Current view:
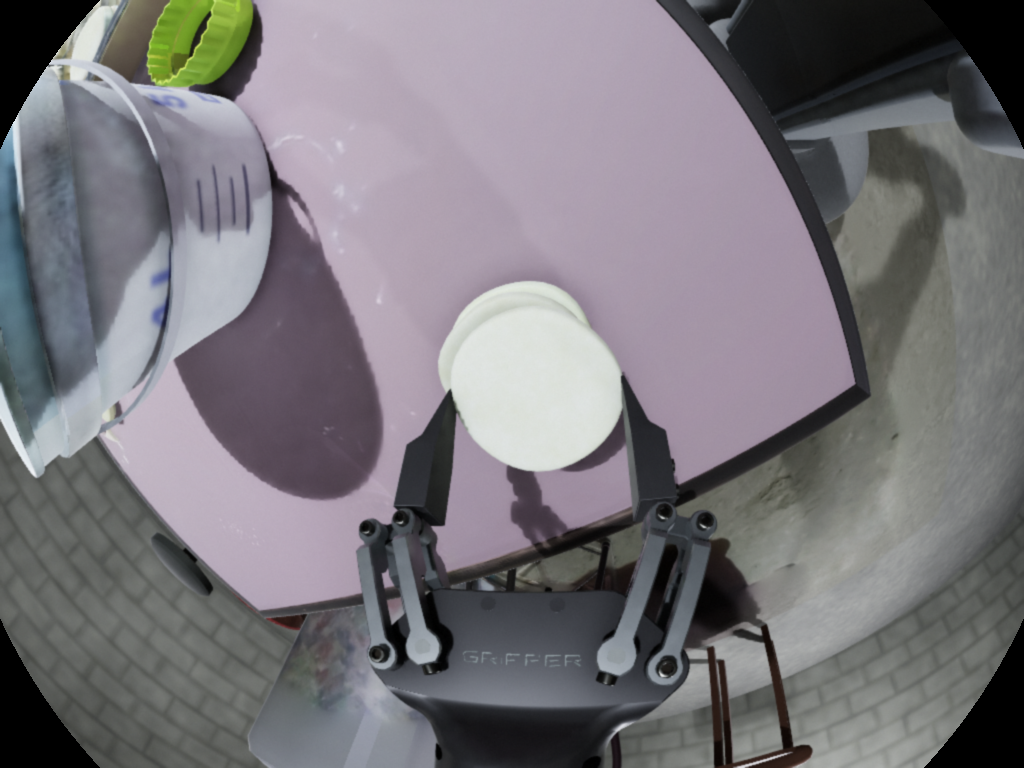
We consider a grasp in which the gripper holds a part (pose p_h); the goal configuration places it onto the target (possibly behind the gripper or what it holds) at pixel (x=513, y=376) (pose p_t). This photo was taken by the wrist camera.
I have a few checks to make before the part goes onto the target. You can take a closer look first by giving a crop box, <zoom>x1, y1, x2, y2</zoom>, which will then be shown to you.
<zoom>390, 200, 720, 530</zoom>
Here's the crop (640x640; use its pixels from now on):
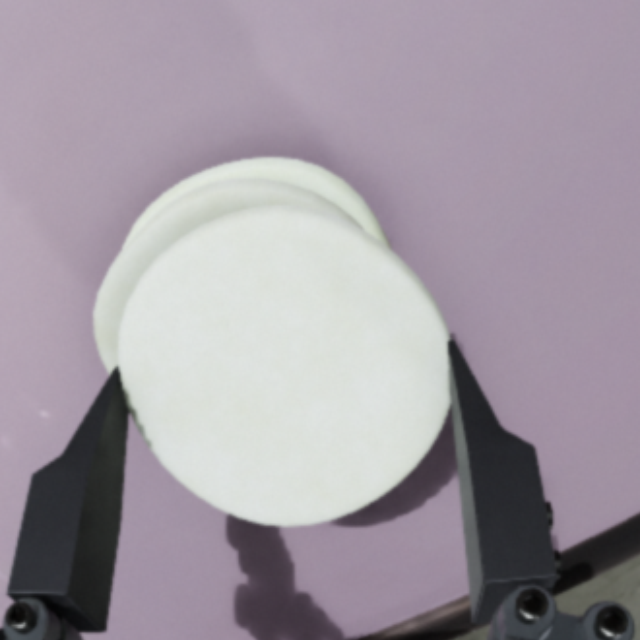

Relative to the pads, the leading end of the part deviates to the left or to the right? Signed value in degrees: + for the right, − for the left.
0

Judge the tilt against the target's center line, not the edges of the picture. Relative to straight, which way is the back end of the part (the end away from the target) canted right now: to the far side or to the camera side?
Camera side

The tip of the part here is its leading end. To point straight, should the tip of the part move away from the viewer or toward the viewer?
toward

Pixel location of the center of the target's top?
(240, 342)

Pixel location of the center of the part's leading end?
(284, 367)

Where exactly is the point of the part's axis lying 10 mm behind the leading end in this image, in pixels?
(281, 382)

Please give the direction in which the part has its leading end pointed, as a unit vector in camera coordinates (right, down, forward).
[0.14, -0.32, 0.94]

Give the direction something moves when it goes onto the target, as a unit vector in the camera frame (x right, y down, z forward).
[0.16, -0.45, 0.88]

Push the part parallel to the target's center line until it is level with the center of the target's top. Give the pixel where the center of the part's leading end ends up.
(288, 350)
